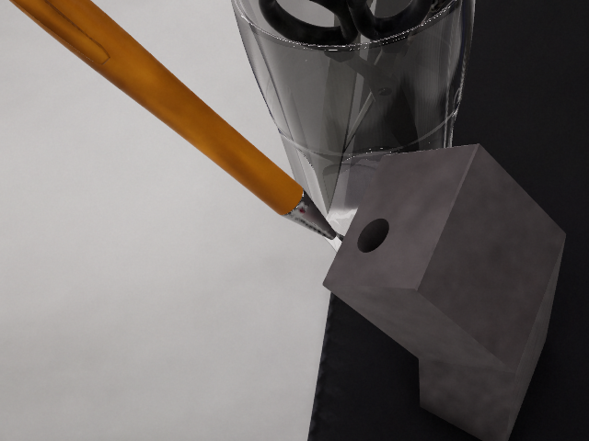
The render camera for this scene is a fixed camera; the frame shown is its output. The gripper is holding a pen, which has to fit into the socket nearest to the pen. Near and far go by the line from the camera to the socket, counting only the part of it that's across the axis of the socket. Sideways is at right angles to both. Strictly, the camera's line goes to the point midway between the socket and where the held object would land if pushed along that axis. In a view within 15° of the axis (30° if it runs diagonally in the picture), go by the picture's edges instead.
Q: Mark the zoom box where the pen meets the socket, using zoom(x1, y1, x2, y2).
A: zoom(230, 150, 430, 350)
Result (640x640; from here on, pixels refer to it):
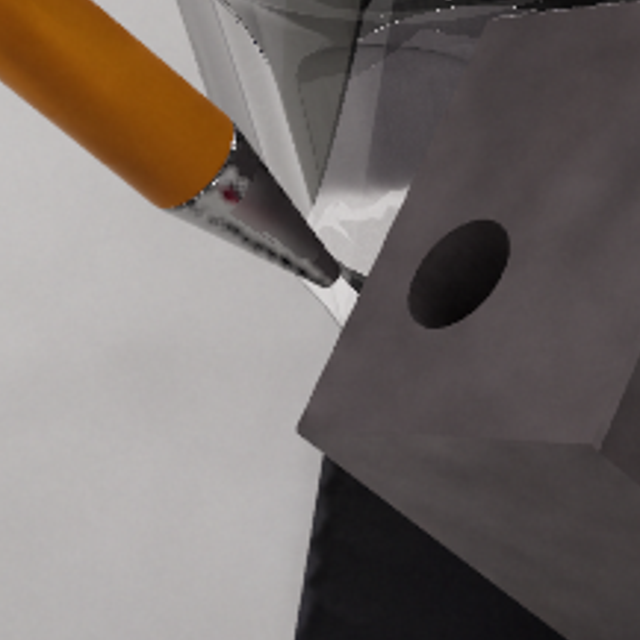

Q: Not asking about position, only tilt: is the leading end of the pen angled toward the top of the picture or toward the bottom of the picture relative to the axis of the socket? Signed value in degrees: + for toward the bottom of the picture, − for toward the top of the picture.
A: 0

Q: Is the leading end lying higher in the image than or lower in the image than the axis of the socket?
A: Lower

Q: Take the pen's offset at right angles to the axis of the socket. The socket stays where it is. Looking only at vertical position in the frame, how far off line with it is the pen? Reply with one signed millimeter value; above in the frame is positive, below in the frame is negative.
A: -7 mm

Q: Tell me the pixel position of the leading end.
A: (331, 277)

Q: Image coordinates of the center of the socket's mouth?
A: (458, 273)

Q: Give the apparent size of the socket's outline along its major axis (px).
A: 129 px

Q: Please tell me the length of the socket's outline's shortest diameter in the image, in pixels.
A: 74 px

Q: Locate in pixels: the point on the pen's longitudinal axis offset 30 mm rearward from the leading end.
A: (93, 81)

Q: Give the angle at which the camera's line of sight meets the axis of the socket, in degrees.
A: 55°

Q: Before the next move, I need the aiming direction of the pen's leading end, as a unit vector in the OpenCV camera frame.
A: [0.67, 0.55, 0.49]

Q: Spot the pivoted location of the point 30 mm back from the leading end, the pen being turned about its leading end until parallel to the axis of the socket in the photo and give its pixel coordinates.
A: (93, 83)

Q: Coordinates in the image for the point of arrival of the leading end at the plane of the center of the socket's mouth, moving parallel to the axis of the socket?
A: (417, 347)

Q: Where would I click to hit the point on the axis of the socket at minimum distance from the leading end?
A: (374, 202)
